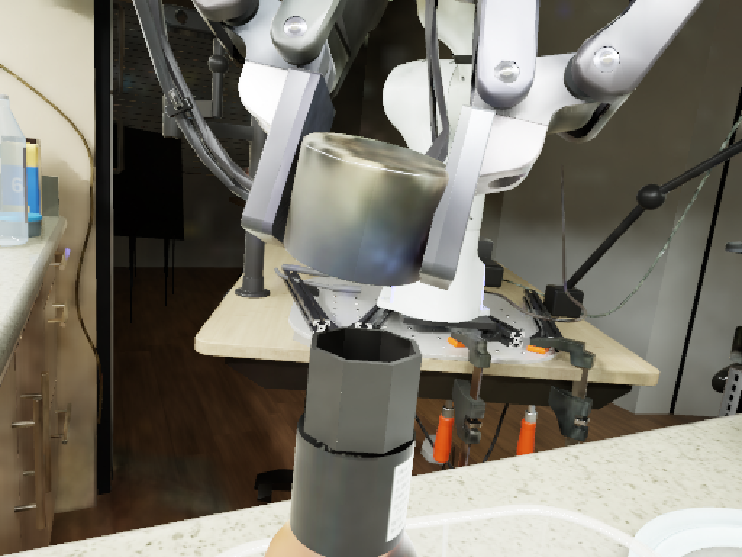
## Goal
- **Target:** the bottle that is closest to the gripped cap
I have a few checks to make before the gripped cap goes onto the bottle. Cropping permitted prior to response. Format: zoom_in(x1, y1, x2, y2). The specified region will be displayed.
zoom_in(160, 70, 500, 410)
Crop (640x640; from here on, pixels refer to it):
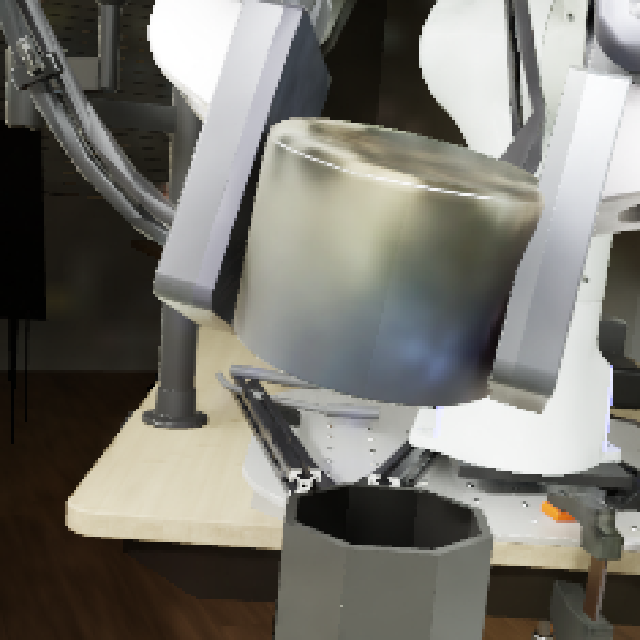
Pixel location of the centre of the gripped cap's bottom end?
[368, 350]
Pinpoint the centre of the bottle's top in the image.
[387, 515]
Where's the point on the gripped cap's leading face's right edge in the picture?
[500, 377]
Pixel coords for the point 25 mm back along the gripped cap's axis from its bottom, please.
[410, 150]
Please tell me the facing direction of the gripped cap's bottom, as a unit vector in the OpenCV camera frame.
[-0.21, 0.90, 0.38]
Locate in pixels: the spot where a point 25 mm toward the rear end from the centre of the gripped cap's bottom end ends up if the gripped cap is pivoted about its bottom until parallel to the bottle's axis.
[387, 144]
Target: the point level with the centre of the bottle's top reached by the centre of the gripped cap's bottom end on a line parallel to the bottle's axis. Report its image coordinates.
[353, 514]
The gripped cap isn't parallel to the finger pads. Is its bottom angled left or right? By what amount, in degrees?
left, 1 deg
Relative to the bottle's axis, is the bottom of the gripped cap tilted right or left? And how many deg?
left, 7 deg
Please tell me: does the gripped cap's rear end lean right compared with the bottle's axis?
yes
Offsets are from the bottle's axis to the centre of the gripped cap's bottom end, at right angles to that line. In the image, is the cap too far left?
Yes
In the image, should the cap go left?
No
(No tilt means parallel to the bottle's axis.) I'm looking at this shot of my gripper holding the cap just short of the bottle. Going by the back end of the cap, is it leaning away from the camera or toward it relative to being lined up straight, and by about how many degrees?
Toward the camera, 11°
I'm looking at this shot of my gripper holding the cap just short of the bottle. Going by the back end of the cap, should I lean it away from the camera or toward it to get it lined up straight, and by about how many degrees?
Away from the camera, 11°
